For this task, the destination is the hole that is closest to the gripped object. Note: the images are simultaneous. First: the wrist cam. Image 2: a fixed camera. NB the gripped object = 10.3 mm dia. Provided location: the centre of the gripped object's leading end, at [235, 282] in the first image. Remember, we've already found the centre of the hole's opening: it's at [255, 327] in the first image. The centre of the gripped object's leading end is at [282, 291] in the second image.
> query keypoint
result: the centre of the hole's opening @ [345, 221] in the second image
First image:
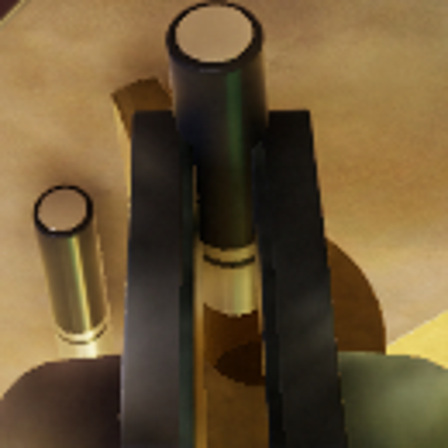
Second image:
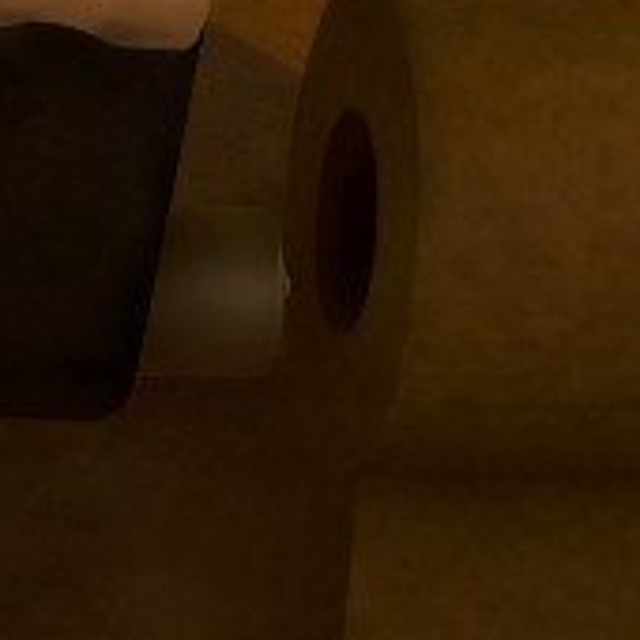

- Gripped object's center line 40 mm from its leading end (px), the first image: [216, 61]
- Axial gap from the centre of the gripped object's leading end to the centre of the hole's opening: 3.8 mm
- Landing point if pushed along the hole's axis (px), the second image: [342, 293]
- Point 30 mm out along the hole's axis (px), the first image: [244, 181]
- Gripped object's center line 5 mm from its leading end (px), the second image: [201, 290]

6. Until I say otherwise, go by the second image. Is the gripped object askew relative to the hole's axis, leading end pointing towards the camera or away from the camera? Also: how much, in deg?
Towards, 1 degree
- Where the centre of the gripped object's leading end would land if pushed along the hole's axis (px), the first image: [236, 298]

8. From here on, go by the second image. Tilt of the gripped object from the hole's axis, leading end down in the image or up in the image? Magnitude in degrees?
Up, 1 degree
